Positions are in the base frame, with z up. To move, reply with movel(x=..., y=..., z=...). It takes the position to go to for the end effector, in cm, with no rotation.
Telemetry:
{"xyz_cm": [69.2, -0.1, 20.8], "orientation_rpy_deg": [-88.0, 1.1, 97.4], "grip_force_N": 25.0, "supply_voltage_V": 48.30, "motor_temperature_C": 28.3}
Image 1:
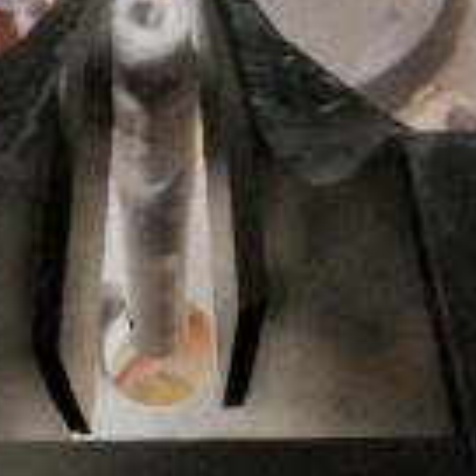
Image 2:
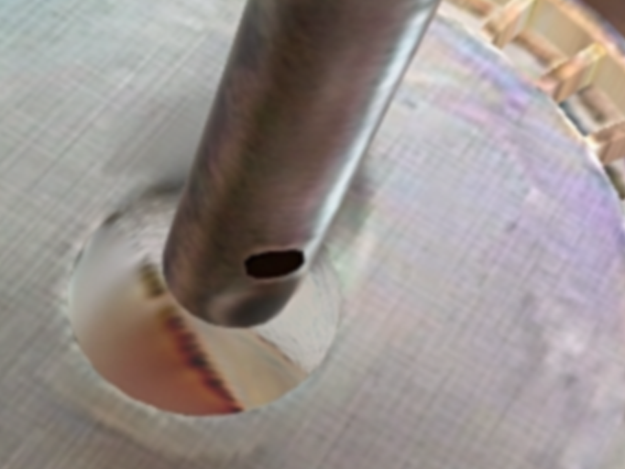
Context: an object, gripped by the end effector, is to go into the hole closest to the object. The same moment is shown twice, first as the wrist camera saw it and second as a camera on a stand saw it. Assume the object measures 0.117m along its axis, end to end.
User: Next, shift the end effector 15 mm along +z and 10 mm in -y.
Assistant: movel(x=69.2, y=-1.1, z=22.3)
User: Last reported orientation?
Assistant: [-88.0, 1.1, 97.4]
